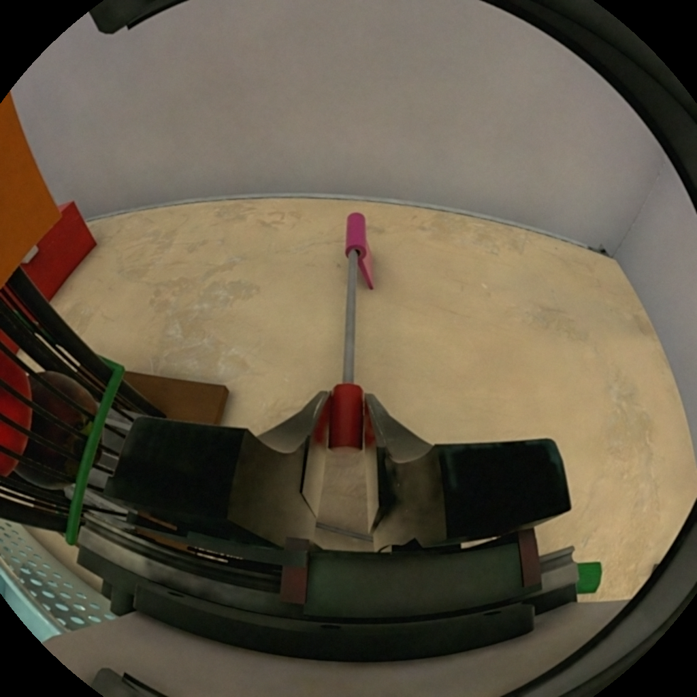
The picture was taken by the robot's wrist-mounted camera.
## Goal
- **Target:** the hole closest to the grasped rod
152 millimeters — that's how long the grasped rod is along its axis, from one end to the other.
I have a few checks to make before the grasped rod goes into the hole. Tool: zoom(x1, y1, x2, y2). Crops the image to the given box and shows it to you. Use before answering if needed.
zoom(310, 200, 410, 300)
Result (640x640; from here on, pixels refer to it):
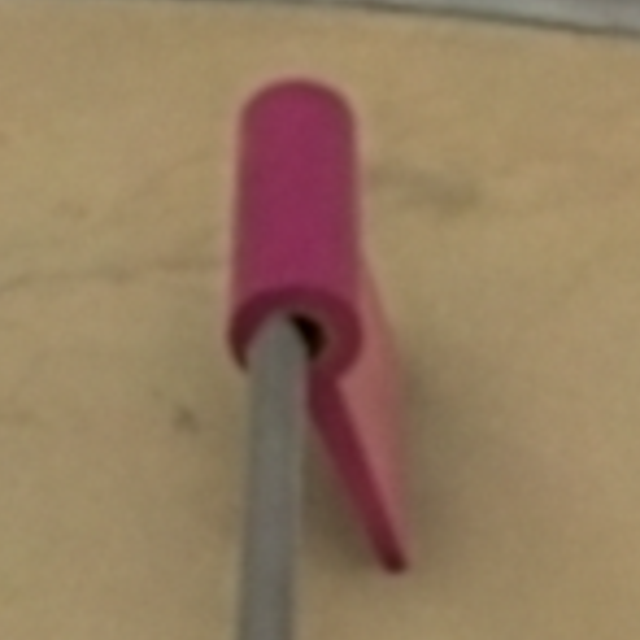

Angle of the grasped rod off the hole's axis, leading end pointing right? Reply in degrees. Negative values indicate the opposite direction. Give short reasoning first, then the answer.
Leading end at (278, 319)
50 mm back along its center line: (267, 609)
If it were straight, that would be at (272, 607)
The difference has a component of 5.0 px left
At about 9.62 px/mm, that's 5.0 / 9.62 = 0.5 mm
Its rear end leans asin(0.5 / 50) = 1° that way, so its leading end points right
So: 1

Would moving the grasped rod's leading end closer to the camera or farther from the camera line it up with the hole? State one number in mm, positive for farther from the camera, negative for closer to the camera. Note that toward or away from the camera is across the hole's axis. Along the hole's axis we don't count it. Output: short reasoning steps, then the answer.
Leading end at (278, 319), hole at (295, 339)
Gap along the axis ≈ 1.4 mm
Pushed straight in, it lands at (278, 312)
Its miss has a component of 25.9 px closer to the camera
Scale that way ≈ 6.35 px/mm
Offset = 25.9 / 6.35 = 4.1 mm
So: 4.1

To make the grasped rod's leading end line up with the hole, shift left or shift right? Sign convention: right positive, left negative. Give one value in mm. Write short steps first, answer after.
Leading end at (278, 319), hole at (295, 339)
Gap along the axis ≈ 1.4 mm
Pushed straight in, it lands at (278, 312)
Its miss has a component of 17.6 px left
Scale that way ≈ 8.1 px/mm
Offset = 17.6 / 8.1 = 2.2 mm
So: 2.2

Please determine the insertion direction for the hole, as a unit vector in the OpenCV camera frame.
[0.02, -0.83, 0.56]

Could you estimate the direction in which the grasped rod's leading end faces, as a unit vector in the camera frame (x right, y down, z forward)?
[0.03, -0.83, 0.55]
